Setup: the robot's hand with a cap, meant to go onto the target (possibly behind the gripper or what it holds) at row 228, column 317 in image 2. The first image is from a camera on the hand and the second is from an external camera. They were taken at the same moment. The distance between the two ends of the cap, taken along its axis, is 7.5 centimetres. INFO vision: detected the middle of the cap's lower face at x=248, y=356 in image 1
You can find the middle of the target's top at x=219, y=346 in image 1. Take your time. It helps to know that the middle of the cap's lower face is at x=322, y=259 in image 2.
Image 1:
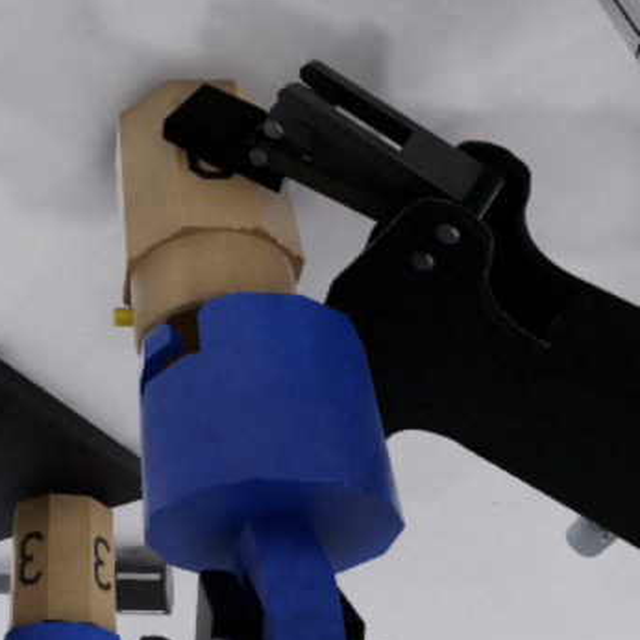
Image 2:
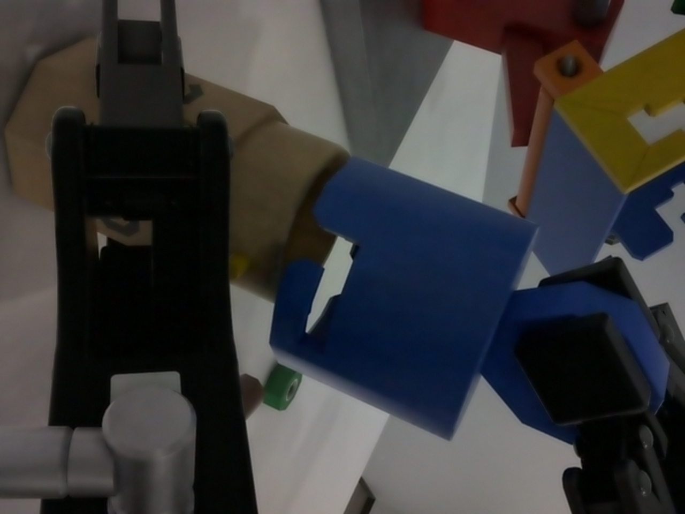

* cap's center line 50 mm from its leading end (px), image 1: x=277, y=582
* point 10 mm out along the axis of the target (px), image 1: x=224, y=384
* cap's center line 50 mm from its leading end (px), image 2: x=537, y=348
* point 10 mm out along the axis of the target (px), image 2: x=356, y=245
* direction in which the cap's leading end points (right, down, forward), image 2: [-0.90, -0.37, 0.24]
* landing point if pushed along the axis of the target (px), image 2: x=304, y=251
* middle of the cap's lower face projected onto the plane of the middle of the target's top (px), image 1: x=245, y=339

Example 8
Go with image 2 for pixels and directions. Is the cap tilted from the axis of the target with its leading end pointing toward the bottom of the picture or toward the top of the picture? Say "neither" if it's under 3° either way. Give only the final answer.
neither

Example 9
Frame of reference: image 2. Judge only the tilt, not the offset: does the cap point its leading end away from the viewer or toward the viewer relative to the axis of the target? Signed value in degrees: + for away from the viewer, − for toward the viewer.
-0.8

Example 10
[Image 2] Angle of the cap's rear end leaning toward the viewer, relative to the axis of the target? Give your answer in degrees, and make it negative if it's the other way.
-0.8

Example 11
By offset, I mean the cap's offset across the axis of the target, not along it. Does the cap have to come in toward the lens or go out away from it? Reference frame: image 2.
out

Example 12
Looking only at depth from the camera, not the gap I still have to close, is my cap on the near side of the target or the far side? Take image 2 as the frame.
It's on the near side.
